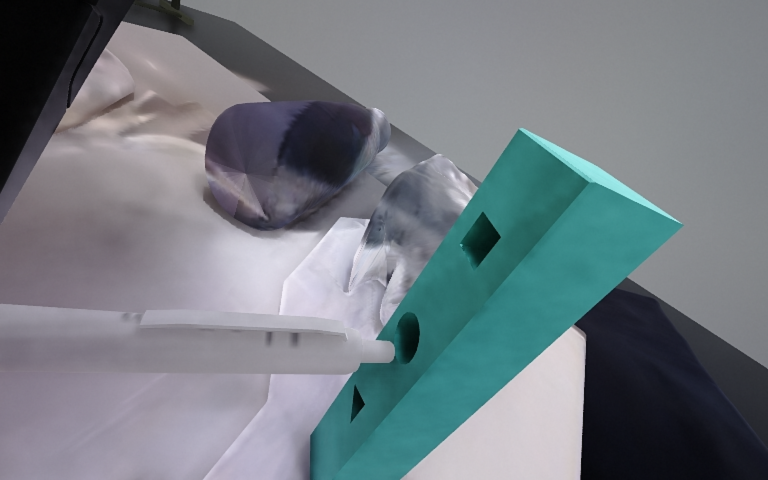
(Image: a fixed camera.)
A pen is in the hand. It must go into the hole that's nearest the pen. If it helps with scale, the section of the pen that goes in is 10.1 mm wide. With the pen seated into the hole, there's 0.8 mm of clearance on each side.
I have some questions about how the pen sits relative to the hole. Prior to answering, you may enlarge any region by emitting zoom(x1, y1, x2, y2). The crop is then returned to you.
zoom(220, 200, 470, 450)
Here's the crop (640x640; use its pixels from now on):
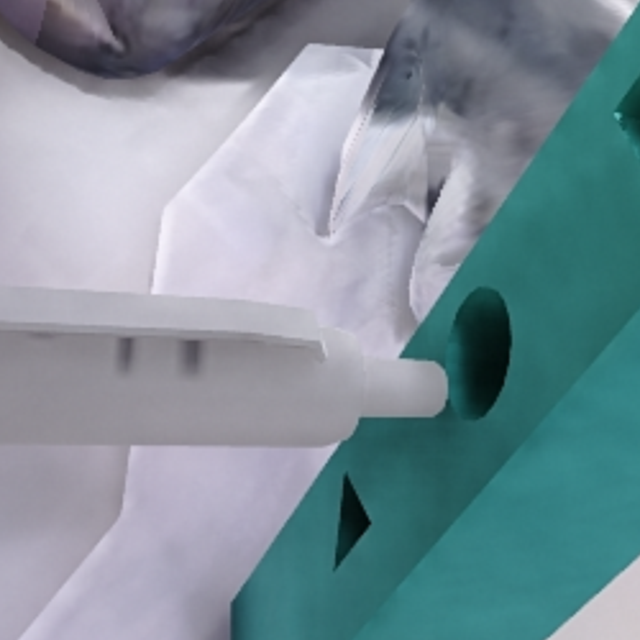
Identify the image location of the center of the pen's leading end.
(438, 389)
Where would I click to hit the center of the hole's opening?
(476, 351)
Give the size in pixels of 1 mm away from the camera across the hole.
5.4
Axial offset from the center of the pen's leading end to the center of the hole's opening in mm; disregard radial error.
1 mm
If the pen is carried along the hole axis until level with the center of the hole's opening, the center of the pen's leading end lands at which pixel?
(444, 390)
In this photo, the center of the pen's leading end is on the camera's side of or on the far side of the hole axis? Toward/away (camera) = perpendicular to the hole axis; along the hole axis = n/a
far side
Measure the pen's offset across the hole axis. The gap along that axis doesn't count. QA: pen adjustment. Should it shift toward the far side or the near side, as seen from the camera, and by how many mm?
Near side, 5 mm
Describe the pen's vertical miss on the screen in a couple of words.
Too far down
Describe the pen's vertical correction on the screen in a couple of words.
Move it up
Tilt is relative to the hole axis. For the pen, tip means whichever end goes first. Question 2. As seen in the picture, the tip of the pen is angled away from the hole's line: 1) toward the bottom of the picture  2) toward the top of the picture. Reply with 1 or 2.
2
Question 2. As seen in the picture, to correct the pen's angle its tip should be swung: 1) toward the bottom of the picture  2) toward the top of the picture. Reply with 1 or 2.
1
